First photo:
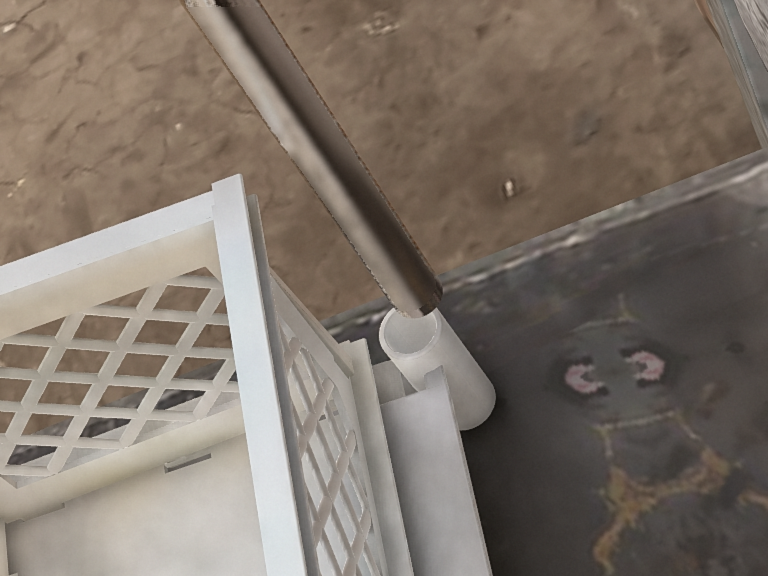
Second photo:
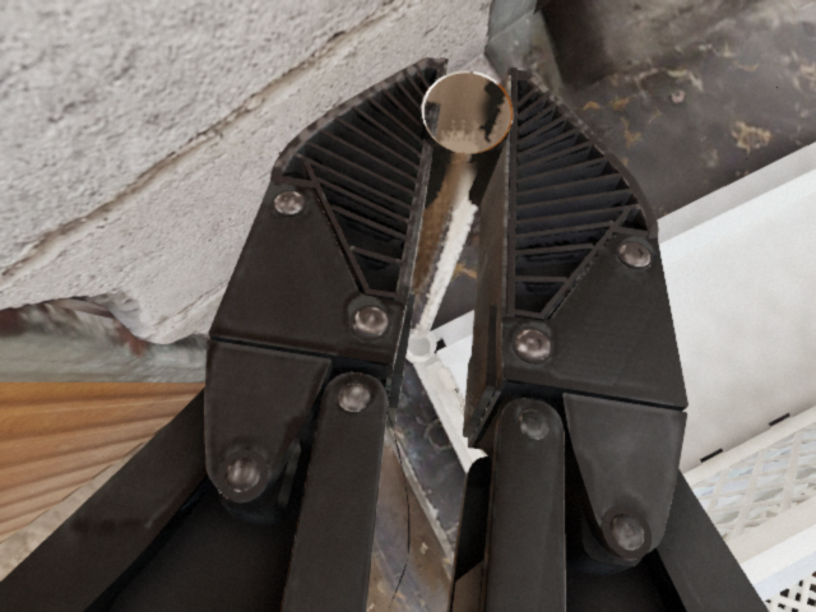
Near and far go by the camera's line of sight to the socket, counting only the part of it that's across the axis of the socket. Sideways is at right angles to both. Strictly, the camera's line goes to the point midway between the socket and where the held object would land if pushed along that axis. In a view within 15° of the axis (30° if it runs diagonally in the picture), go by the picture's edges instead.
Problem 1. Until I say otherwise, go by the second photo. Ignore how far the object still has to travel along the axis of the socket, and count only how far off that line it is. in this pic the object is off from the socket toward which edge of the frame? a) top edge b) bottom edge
a
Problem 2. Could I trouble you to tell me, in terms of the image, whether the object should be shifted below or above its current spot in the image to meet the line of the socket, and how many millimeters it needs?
Below, 9 mm
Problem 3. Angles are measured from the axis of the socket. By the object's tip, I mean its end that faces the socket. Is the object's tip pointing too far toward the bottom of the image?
Yes
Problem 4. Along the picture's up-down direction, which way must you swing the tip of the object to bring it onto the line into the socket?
Upward
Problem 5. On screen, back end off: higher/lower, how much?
Higher, 2°
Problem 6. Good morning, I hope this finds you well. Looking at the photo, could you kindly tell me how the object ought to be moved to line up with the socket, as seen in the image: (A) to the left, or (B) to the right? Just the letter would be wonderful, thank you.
B
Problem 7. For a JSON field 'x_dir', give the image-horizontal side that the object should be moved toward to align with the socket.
right
